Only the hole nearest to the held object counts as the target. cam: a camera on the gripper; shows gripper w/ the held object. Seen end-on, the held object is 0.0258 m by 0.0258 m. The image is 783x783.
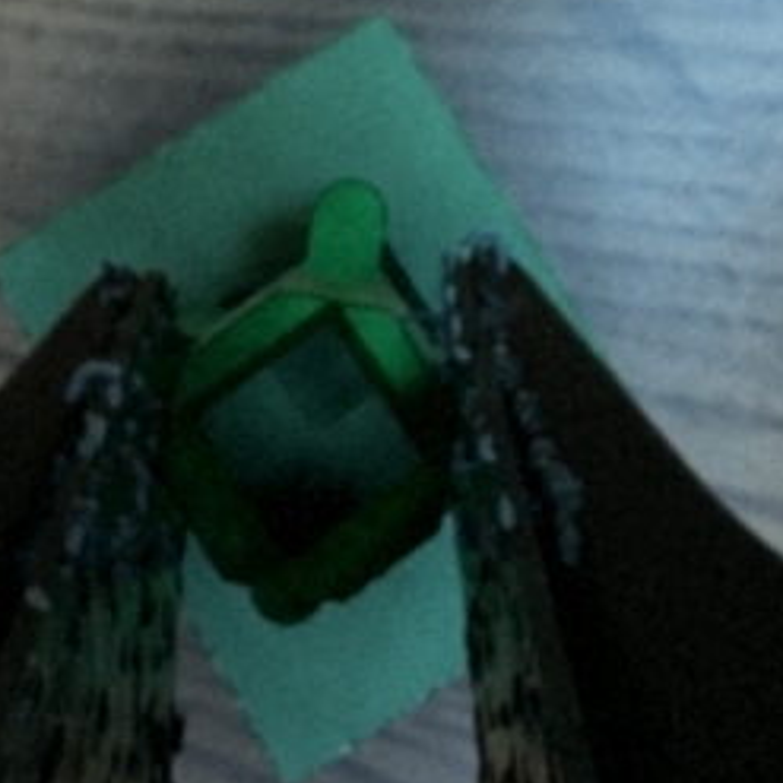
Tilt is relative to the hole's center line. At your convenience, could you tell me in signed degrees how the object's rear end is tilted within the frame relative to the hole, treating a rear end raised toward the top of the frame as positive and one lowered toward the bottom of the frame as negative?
+2°
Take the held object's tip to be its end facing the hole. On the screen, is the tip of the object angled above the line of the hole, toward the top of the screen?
No
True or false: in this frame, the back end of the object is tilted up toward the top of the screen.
True
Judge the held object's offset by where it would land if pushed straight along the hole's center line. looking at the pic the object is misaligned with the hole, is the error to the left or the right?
to the right
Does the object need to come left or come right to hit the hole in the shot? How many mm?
Left, 0.8 mm
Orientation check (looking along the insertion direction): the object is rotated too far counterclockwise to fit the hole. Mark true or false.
True
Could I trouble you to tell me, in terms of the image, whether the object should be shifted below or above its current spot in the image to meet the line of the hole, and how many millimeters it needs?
Below, 5.5 mm
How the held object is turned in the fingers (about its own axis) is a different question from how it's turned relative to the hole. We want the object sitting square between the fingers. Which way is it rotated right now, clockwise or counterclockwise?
Right now it's rotated counterclockwise, by 32°.
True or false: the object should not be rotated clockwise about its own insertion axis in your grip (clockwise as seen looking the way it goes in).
False
